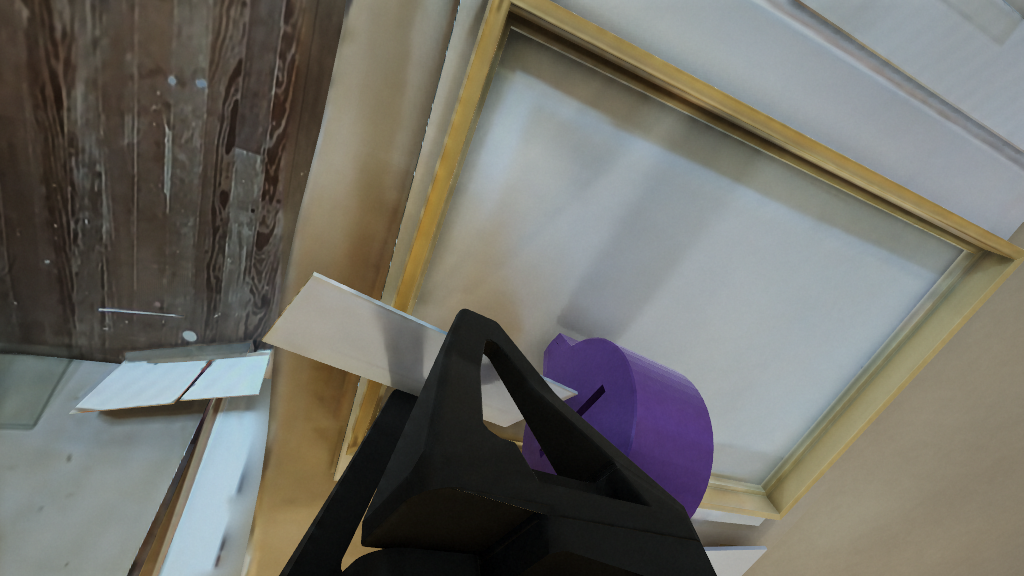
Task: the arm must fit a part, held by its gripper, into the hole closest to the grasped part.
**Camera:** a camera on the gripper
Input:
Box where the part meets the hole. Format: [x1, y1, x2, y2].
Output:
[210, 126, 660, 576]
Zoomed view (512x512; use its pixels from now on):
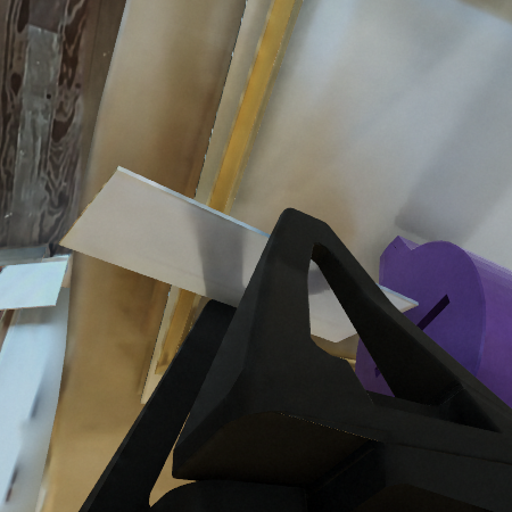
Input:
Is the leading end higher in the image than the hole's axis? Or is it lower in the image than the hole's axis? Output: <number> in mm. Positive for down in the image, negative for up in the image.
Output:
-0.5
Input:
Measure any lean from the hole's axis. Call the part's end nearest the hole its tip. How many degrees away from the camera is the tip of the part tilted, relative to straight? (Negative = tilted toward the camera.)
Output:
10°
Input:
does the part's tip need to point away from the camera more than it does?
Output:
no
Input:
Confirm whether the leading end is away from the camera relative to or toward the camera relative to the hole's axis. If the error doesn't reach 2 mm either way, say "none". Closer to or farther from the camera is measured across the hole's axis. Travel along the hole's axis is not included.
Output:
none
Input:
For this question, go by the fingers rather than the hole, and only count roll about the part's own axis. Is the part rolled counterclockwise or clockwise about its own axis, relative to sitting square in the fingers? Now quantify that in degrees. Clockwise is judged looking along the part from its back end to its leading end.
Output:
Clockwise, 16°
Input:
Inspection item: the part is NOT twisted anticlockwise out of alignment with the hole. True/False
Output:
True
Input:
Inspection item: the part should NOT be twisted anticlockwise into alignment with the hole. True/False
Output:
False
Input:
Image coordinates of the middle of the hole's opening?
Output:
[409, 337]
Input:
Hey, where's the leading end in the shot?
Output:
[374, 324]
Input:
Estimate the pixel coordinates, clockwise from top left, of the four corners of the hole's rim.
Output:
[446, 293], [450, 302], [375, 378], [374, 369]
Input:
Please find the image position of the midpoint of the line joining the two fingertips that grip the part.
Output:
[264, 264]
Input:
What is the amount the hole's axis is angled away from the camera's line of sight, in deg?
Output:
56°
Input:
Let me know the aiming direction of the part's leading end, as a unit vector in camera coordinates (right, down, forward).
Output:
[0.76, 0.43, 0.49]
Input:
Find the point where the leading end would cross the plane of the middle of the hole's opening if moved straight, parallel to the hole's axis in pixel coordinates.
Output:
[409, 336]
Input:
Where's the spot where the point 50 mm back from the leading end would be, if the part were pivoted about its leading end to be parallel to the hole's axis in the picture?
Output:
[237, 275]
